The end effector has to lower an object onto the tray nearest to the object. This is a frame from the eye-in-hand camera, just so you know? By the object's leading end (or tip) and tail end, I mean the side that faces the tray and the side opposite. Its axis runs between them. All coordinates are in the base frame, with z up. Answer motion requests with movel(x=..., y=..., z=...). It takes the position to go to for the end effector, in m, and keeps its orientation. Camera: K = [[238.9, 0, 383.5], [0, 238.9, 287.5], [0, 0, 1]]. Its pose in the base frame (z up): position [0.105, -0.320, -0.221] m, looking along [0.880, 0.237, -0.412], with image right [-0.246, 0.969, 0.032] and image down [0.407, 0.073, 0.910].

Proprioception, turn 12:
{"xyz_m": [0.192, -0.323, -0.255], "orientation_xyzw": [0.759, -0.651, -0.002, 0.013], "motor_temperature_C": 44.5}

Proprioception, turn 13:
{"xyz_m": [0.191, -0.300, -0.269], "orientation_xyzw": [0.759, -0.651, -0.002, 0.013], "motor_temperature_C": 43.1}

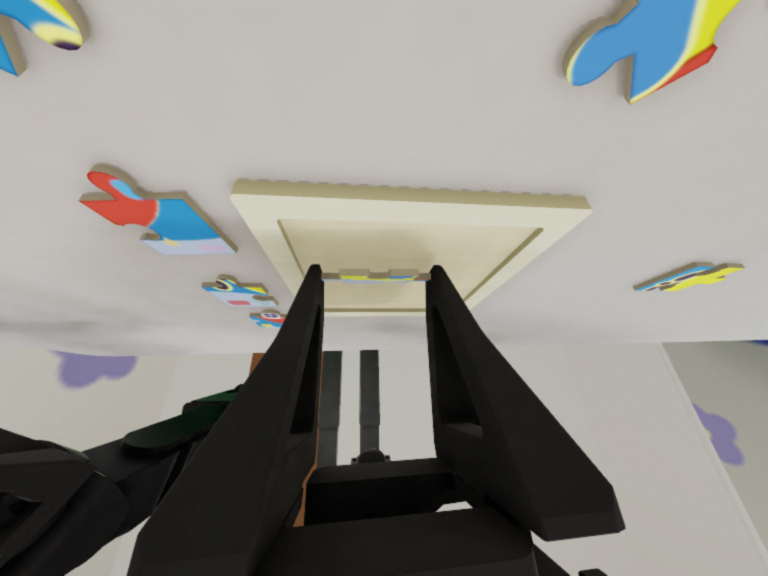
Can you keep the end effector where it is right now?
movel(x=0.191, y=-0.300, z=-0.269)

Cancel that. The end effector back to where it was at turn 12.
movel(x=0.192, y=-0.323, z=-0.255)

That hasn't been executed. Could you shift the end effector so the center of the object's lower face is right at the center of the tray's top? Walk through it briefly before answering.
Now at [0.191, -0.300, -0.269]
Move by [0.012, 0.013, -0.005]
x: 0.191 + 0.012 = 0.203
y: -0.300 + 0.013 = -0.287
z: -0.269 - 0.005 = -0.274
Answer: movel(x=0.203, y=-0.287, z=-0.274)
